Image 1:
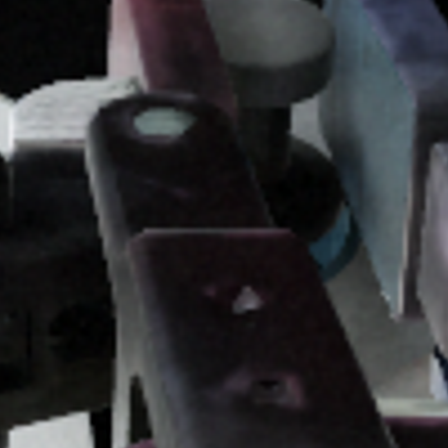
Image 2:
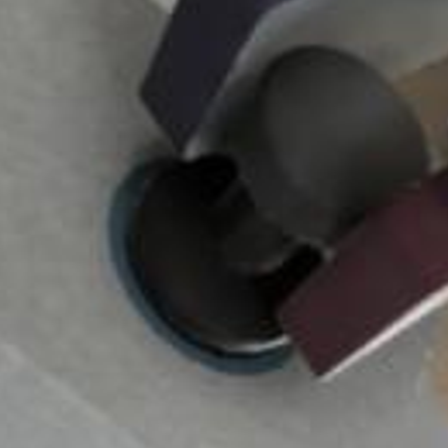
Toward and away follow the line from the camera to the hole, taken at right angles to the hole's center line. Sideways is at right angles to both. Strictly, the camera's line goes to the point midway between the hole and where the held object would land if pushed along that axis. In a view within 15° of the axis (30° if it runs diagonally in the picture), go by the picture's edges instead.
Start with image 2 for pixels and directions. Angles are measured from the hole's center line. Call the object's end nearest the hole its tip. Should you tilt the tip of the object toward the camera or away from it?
toward
